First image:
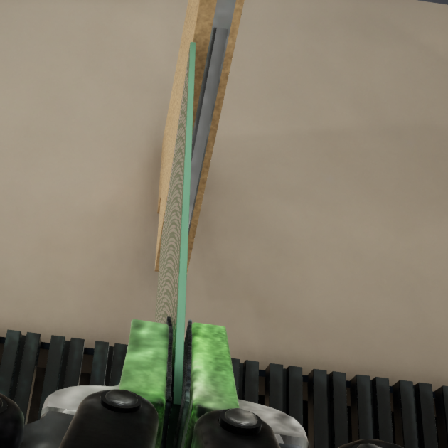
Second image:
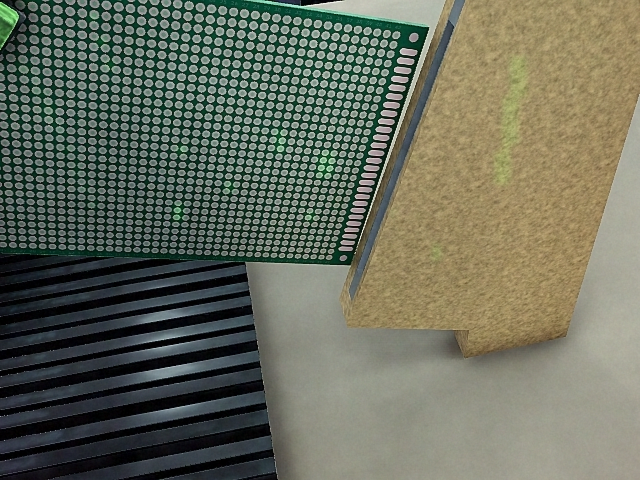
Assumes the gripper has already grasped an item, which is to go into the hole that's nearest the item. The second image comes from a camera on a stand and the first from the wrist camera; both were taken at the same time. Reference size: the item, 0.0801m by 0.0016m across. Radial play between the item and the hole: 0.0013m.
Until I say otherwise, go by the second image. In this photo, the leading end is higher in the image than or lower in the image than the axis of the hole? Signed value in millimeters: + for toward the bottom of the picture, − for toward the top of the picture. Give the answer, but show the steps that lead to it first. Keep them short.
Leading end at (384, 160), hole at (398, 165)
Gap along the axis ≈ 1.4 mm
Pushed straight in, it lands at (389, 160)
Its miss has a component of 4.0 px toward the top of the picture
Scale that way ≈ 3.58 px/mm
Offset = 4.0 / 3.58 = 1.1 mm
Answer: -1.1

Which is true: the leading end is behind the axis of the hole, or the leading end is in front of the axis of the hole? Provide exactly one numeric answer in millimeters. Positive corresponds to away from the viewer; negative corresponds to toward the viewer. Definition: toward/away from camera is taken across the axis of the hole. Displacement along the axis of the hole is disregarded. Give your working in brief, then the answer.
The second image: leading end at (384, 160), hole at (398, 165)
The first image: leading end at (176, 152), hole at (198, 144)
Let g be the gap along the axis, d the offset away from the second image's camera, and s the offset downward in the second image
s ≈ -1.1 mm
In the second image it looks 4.1 mm out along the axis: 0.92 g + 0.39 d = 4.1
In the first image it looks -7.1 mm across the axis (right is positive): -0.91 d + 0.43 s = -7.1
Solving: g = 1.4 mm, d = 7.3 mm
Answer: 7.3

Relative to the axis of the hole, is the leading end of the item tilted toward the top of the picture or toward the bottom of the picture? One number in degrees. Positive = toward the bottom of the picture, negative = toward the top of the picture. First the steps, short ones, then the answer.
Leading end at (384, 160)
50 mm back along its center line: (209, 145)
If it were straight, that would be at (209, 142)
The difference has a component of 2.6 px toward the bottom of the picture
At about 3.82 px/mm, that's 2.6 / 3.82 = 0.7 mm
Its tail end leans asin(0.7 / 50) = 1° that way, so its leading end points toward the top of the picture
Answer: -1

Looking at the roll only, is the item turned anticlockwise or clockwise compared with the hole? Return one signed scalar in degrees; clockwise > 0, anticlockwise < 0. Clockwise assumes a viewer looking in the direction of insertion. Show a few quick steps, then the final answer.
Across its leading end, its midline runs from (350, 263) to (428, 26)
Matched to the hole, that would run from (350, 262) to (429, 27)
So it's rolled about 1° anticlockwise
Answer: -1

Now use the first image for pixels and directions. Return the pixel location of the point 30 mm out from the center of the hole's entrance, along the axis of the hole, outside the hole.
(196, 206)

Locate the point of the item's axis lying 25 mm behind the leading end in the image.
(173, 204)

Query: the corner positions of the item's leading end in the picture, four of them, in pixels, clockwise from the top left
(190, 41), (195, 42), (165, 240), (160, 239)

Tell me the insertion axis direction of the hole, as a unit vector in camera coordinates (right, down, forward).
[0.07, -0.68, 0.73]

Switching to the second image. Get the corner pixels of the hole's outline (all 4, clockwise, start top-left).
(448, 19), (454, 26), (360, 278), (357, 269)

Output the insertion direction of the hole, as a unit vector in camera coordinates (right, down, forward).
[0.95, 0.06, 0.29]

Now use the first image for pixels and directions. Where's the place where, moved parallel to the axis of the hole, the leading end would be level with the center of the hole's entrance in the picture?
(176, 149)

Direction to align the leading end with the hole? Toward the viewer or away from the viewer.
toward

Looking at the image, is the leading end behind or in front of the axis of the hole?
behind
